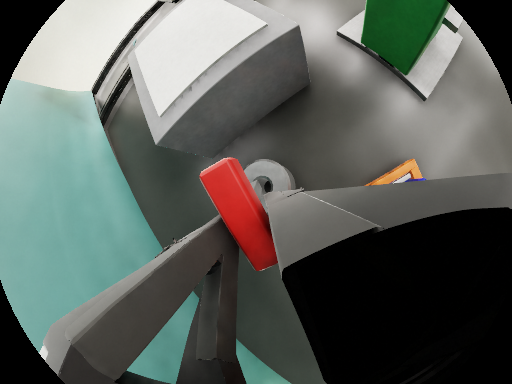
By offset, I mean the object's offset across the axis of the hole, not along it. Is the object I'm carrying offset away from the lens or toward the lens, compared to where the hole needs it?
It's offset away from the lens.

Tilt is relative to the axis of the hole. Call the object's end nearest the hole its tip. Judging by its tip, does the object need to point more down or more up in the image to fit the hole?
down

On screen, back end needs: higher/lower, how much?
Higher, 10°

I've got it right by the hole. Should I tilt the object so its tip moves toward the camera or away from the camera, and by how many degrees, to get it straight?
Tip toward the camera, 17°

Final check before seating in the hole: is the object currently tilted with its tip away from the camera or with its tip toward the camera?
It is tilted with its tip 17° away from the camera.
